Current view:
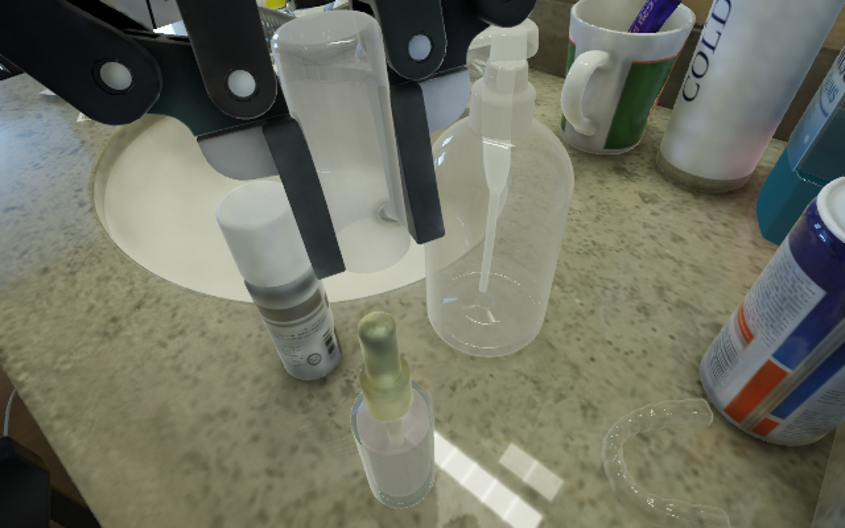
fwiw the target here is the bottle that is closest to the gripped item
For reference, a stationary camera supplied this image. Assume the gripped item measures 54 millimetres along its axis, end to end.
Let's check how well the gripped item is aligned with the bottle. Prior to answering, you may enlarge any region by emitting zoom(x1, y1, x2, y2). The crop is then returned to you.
zoom(170, 40, 520, 390)
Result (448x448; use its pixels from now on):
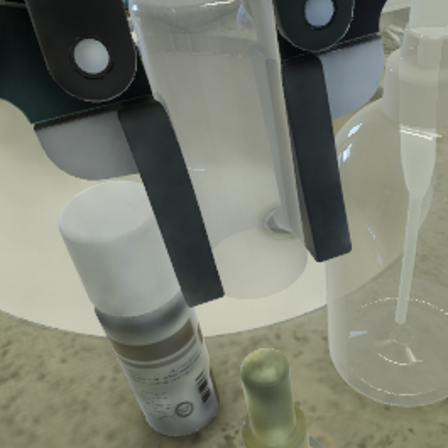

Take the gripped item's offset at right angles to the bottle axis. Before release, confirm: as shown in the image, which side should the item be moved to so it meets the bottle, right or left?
Left

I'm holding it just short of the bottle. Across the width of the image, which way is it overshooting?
To the right.

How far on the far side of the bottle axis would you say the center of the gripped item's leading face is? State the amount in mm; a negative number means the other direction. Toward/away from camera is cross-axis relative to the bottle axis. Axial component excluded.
2.6

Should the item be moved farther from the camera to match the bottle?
No

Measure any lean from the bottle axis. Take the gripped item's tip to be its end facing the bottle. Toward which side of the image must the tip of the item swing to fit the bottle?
Left

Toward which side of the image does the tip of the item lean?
Right
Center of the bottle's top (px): (264, 366)
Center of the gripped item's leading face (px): (256, 261)
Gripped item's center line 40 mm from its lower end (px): (215, 77)
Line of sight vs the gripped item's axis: 47.6°
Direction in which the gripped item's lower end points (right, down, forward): [0.08, 0.69, 0.72]
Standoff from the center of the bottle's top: 31.7 mm
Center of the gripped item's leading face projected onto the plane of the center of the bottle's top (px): (272, 356)
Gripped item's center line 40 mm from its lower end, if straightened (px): (225, 76)
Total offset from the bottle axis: 3.4 mm
